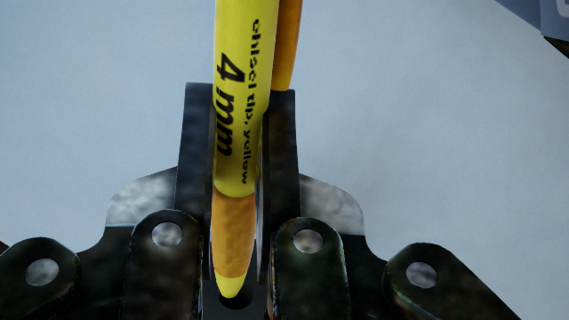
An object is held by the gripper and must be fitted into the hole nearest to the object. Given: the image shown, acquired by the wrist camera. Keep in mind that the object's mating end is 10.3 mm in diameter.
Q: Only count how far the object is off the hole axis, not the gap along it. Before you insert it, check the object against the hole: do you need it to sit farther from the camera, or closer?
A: Farther
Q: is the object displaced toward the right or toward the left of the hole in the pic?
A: toward the left
